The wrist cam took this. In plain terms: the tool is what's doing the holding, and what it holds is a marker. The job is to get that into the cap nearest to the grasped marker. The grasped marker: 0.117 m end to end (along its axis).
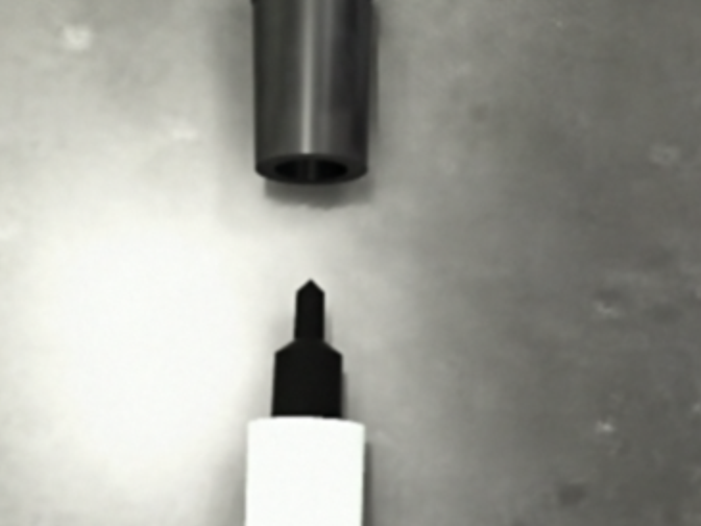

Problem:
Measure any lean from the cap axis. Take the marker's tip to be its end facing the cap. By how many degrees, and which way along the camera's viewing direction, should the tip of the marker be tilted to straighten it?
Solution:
3° toward the camera
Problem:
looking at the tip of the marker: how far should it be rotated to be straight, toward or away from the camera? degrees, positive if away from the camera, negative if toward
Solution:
-3°
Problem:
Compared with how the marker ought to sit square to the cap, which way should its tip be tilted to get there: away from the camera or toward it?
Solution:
Toward it
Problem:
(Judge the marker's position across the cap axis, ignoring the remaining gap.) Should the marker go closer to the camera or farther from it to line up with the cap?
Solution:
Closer
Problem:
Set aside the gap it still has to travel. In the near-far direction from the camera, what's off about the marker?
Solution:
It's too far from the camera.
